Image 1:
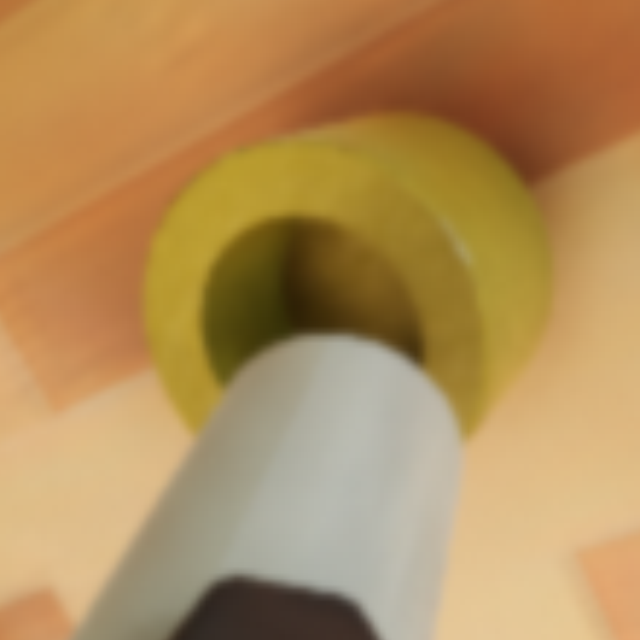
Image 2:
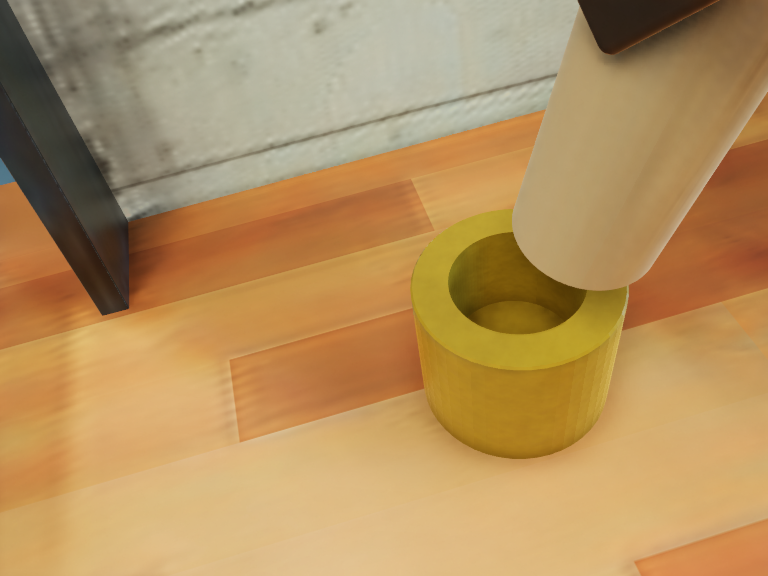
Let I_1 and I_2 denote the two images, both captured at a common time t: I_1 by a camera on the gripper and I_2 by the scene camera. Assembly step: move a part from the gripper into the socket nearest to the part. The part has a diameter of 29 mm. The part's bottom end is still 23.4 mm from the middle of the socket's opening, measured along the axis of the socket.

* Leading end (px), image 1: [339, 452]
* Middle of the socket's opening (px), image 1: [309, 338]
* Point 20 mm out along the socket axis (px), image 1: [243, 381]
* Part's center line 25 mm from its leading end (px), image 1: [295, 568]
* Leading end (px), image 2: [584, 230]
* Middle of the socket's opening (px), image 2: [516, 279]
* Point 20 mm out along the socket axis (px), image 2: [518, 217]
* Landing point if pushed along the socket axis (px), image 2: [574, 305]
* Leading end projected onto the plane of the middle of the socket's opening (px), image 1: [403, 392]
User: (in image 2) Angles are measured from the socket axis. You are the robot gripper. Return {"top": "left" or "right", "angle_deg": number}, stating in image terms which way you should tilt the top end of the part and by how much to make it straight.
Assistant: {"top": "left", "angle_deg": 11.4}
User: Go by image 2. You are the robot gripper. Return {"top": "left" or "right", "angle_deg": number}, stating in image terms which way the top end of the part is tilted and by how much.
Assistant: {"top": "right", "angle_deg": 11.4}
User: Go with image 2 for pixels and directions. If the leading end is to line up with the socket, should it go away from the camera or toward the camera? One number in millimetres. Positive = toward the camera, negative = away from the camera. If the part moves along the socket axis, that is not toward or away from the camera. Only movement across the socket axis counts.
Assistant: -6
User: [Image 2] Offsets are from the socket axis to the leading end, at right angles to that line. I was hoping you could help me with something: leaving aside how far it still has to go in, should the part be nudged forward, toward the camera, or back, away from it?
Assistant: back
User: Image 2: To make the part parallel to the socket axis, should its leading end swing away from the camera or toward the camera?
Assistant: Toward
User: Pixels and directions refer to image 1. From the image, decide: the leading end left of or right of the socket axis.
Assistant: Right
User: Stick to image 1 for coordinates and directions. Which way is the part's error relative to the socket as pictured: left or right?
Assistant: Right
